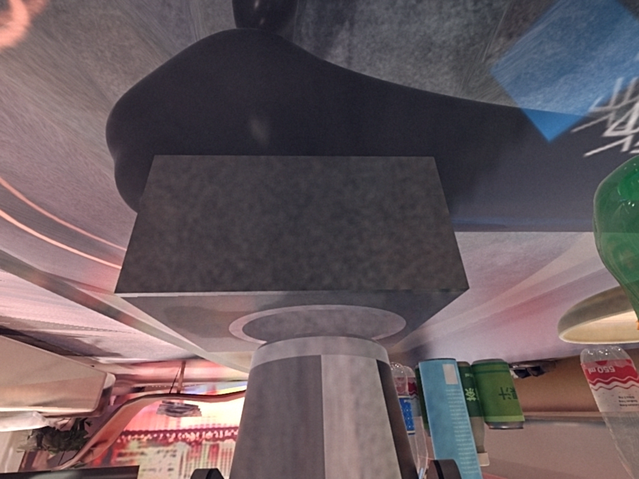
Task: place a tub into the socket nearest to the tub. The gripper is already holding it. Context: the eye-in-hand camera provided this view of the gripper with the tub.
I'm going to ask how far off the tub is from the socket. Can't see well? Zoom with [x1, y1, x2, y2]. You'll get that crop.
[190, 229, 440, 479]
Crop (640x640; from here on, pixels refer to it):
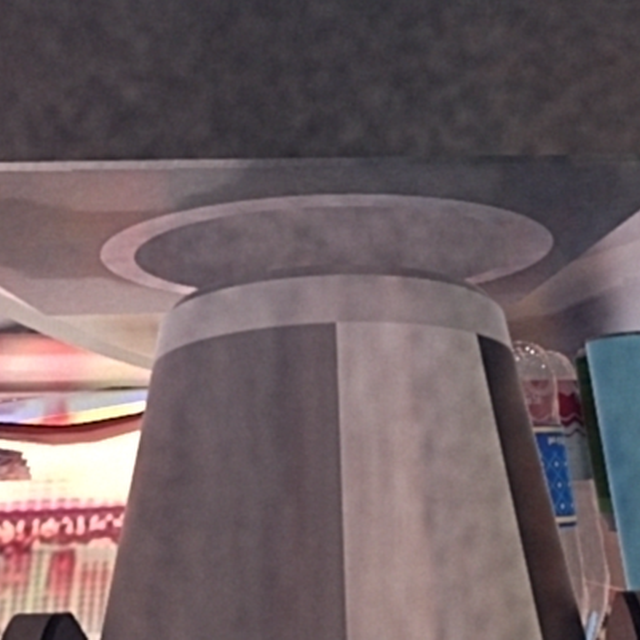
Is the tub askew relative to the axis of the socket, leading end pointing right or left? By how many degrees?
0.1° left
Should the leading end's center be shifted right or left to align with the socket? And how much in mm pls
0 mm
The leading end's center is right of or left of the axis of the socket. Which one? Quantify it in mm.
0 mm
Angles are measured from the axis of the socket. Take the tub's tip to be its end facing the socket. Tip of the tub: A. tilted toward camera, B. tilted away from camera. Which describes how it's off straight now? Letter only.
B
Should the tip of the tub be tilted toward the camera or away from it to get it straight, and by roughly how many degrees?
Toward the camera, 6.1°
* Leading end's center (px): (332, 317)
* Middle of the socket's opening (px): (327, 260)
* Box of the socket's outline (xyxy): [135, 206, 520, 296]
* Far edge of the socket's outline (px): (329, 296)
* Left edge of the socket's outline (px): (138, 266)
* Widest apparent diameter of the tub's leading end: 332 px
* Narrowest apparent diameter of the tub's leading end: 93 px
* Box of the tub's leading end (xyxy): [166, 262, 498, 356]
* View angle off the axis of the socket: 77.4°
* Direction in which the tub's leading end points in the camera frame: [-0.03, -0.82, 0.57]
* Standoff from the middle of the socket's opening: 8 mm
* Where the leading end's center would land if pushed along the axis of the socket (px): (330, 261)
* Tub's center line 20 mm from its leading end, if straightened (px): (336, 464)
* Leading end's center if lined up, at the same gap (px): (329, 316)
